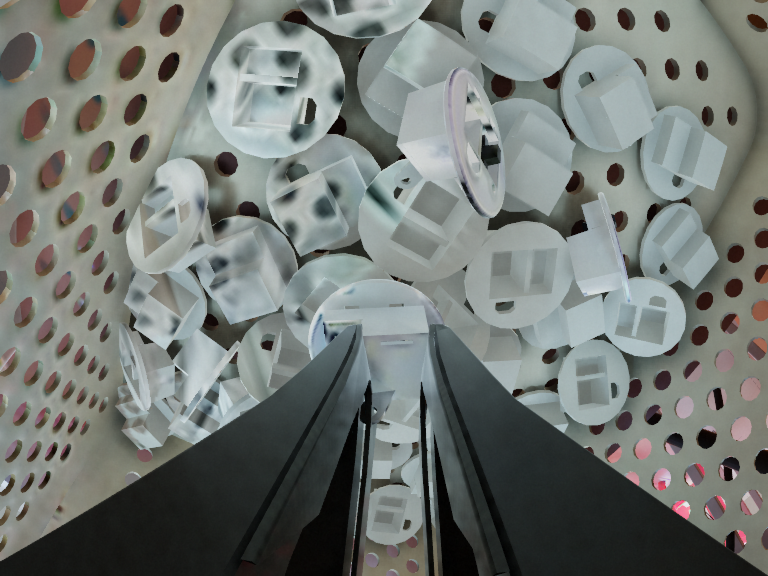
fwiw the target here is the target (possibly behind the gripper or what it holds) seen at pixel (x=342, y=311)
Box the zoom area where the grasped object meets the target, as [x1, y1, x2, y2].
[220, 160, 500, 440]
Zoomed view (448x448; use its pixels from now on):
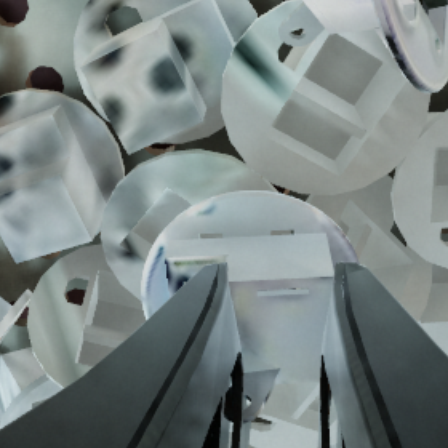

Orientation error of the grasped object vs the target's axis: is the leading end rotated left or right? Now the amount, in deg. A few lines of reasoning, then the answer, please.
Leading end at [252, 290]
20 mm back along its center line: [254, 366]
If it were straight, that would be at [256, 382]
The difference has a component of 3.0 px left
At about 7.97 px/mm, that's 3.0 / 7.97 = 0.4 mm
Its tail end leans asin(0.4 / 20) = 1° that way, so its leading end points right
=> Right, 1 deg

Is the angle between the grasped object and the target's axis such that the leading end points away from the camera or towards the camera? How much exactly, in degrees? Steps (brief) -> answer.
If it were straight, the grasped object would be seen about 36° from end-on
It's seen about 29° from end-on
Its tail end leans 36 - 29 = 7° towards the camera, so its leading end points away from the camera
=> Away, 7 deg

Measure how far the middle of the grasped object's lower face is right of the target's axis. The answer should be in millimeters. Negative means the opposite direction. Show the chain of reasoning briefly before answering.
Leading end at [252, 290], target at [195, 242]
Gap along the axis ≈ 14.2 mm
Pushed straight on, it lands at [250, 241]
Its miss has a component of 54.9 px right
Scale that way ≈ 5.78 px/mm
Offset = 54.9 / 5.78 = 9.5 mm
=> 9.5

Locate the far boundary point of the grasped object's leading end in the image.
[247, 377]

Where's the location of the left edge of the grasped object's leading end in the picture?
[144, 285]

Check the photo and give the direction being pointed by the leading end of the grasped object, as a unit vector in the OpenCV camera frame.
[-0.03, -0.35, 0.94]

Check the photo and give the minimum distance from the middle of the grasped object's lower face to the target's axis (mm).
9.5 mm
